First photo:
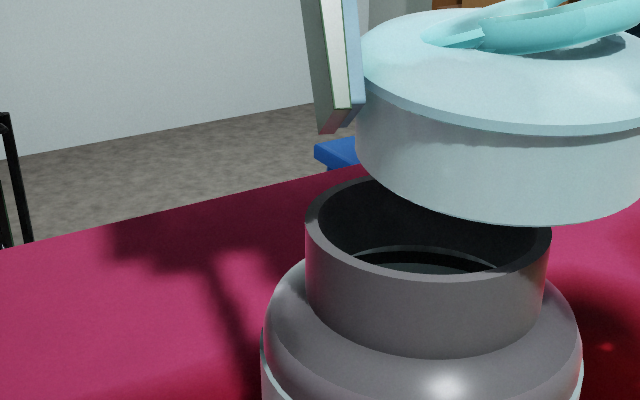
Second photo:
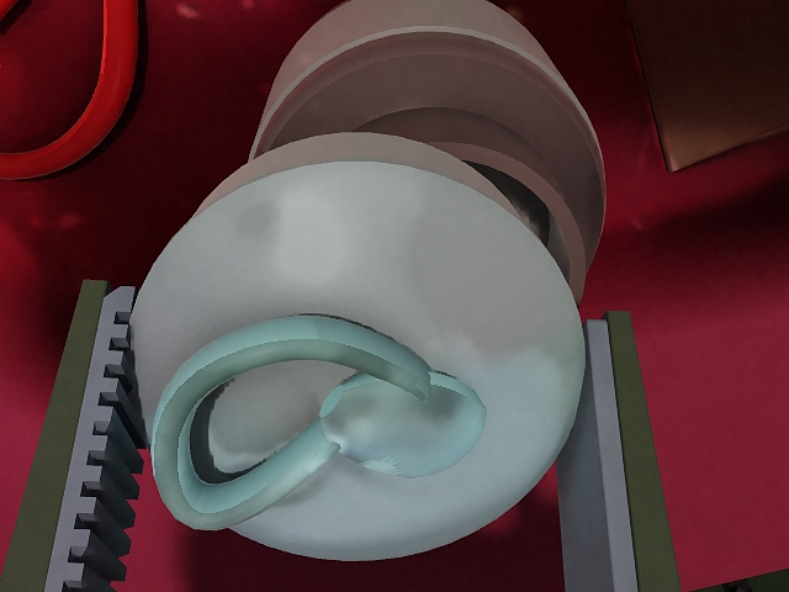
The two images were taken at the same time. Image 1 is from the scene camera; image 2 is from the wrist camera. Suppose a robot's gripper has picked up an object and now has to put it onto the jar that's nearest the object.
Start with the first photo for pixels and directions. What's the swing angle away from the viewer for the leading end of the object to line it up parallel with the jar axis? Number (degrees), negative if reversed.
-5
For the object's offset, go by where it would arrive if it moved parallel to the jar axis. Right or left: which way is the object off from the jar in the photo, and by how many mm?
Right, 14.5 mm
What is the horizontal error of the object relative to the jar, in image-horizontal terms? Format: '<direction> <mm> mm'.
right 14.5 mm
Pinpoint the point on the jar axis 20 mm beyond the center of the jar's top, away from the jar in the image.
(431, 138)
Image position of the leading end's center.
(496, 152)
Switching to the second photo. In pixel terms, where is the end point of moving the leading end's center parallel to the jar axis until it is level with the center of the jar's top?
(359, 269)
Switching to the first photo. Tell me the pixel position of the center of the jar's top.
(425, 218)
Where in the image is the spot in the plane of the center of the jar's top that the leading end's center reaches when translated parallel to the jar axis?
(489, 218)
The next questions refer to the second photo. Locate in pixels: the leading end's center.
(358, 316)
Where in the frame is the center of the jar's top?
(435, 285)
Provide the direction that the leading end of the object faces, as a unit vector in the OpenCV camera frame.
[-0.03, -0.42, 0.91]
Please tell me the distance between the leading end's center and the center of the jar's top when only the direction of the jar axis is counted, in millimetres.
16.6 mm
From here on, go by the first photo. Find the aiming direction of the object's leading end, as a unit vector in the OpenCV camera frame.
[-0.01, 0.86, 0.51]
